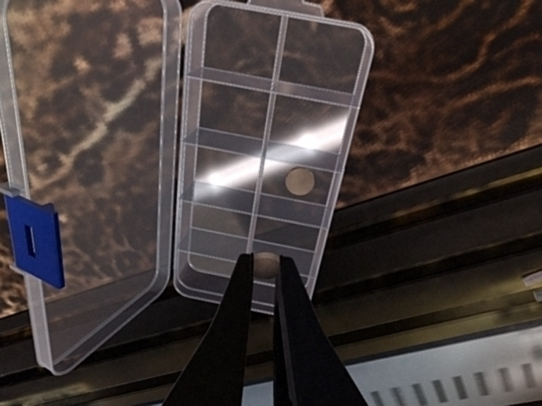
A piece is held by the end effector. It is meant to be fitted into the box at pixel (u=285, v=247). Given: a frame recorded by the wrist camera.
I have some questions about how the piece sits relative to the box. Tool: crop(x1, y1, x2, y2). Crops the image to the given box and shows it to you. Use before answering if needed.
crop(180, 130, 370, 320)
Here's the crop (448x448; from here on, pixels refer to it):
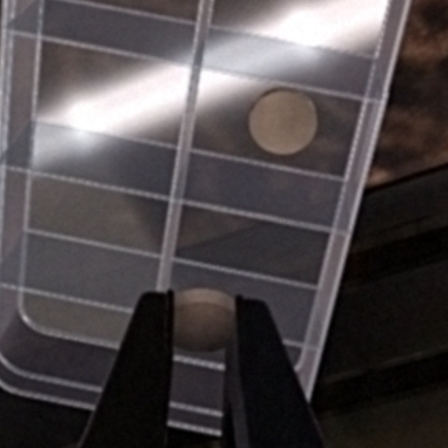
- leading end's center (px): [201, 308]
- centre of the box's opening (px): [248, 276]
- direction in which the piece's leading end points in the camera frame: [0.00, -0.69, 0.72]
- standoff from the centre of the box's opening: 25.9 mm
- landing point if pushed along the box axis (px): [221, 221]
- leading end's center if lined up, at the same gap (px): [232, 368]
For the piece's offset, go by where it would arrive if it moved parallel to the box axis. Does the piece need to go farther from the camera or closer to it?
Farther from the camera, by 9.9 mm.
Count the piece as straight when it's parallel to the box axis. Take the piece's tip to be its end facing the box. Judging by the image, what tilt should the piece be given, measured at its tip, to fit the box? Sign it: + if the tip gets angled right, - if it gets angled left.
10°
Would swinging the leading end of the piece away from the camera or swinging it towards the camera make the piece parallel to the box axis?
away
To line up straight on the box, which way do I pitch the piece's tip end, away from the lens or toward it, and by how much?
Away from the lens, 15°
